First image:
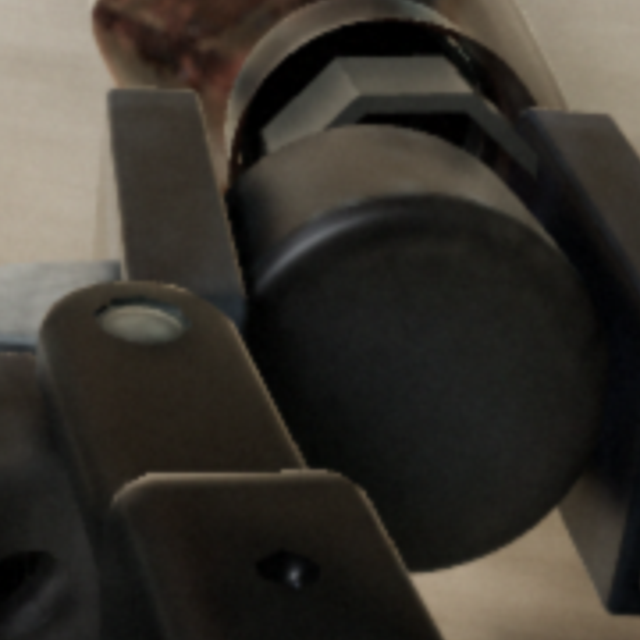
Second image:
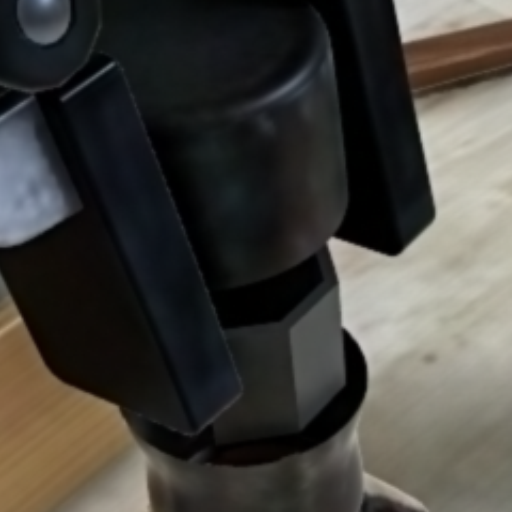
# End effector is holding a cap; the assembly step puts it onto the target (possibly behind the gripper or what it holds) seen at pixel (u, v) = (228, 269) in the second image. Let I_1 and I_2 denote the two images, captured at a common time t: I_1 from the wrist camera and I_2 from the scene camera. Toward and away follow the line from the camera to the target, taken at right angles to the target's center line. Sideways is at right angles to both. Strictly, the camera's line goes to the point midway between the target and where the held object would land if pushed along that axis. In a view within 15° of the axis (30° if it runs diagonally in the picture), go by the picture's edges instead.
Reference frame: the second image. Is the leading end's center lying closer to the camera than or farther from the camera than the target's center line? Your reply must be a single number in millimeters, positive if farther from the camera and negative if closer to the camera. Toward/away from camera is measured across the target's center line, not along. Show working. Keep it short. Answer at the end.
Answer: The second image: leading end at [215, 204], target at [228, 269]
The first image: leading end at [362, 295], target at [415, 226]
Let g be the gap along the axis, d the offset away from the second image's camera, and s the offset to the right in the second image
s ≈ -0.3 mm
In the second image it looks 6.5 mm out along the axis: 0.78 g + 0.63 d = 6.5
In the first image it looks -6.0 mm across the axis (right is positive): -0.98 d - 0.22 s = -6.0
Solving: g = 3.3 mm, d = 6.2 mm
=> 6.2
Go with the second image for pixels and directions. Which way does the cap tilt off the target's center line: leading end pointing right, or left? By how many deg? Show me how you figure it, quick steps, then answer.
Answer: Leading end at [215, 204]
10 mm back along its center line: [194, 119]
If it were straight, that would be at [203, 118]
The difference has a component of 8.4 px left
At about 10.75 px/mm, that's 8.4 / 10.75 = 0.8 mm
Its tail end leans asin(0.8 / 10) = 5° that way, so its leading end points right
=> right, 5 deg
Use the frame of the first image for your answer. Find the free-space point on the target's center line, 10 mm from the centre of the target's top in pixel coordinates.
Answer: [437, 265]
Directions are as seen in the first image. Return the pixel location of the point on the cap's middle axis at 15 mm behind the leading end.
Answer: [402, 376]
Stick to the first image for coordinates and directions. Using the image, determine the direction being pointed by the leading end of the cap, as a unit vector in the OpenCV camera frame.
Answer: [0.01, -0.25, 0.97]
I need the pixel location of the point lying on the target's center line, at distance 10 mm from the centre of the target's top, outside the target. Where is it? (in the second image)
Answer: [216, 186]
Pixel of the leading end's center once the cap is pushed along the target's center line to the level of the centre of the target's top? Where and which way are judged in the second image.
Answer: [219, 231]
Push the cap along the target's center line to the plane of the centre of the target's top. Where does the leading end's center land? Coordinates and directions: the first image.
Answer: [356, 281]
